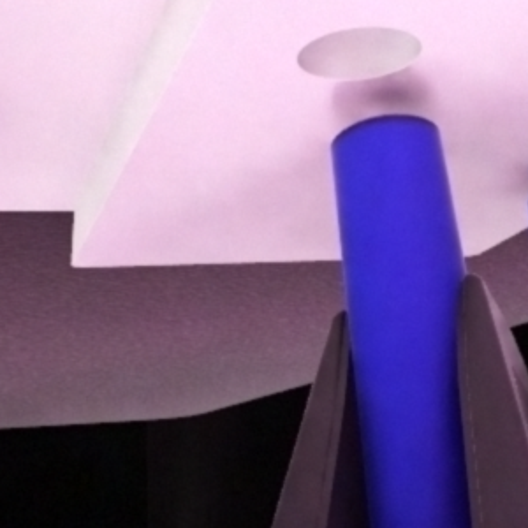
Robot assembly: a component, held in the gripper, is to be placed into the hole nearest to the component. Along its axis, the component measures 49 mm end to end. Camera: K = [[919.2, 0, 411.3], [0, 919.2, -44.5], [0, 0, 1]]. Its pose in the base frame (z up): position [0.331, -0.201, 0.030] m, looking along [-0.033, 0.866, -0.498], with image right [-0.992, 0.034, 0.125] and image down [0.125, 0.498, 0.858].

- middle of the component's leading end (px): (385, 139)
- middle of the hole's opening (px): (360, 55)
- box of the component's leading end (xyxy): [330, 111, 439, 164]
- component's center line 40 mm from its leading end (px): (432, 455)
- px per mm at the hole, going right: 7.2
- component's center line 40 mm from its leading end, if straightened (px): (422, 461)
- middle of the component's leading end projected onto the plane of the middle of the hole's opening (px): (377, 73)
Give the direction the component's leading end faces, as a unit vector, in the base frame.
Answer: [0.03, 0.13, -0.99]
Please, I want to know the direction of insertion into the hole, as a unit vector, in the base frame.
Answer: [0.00, 0.00, -1.00]
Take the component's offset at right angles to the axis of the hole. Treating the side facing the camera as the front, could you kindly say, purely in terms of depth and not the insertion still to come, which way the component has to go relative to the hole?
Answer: Toward the front
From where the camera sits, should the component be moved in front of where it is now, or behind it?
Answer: in front
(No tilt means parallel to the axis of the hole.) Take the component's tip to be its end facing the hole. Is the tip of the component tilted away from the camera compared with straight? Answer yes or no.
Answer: yes
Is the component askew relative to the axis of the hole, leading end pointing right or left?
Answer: left
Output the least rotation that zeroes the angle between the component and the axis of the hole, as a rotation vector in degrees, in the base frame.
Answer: [-7, 2, 0]
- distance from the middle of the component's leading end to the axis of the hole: 0.7 cm
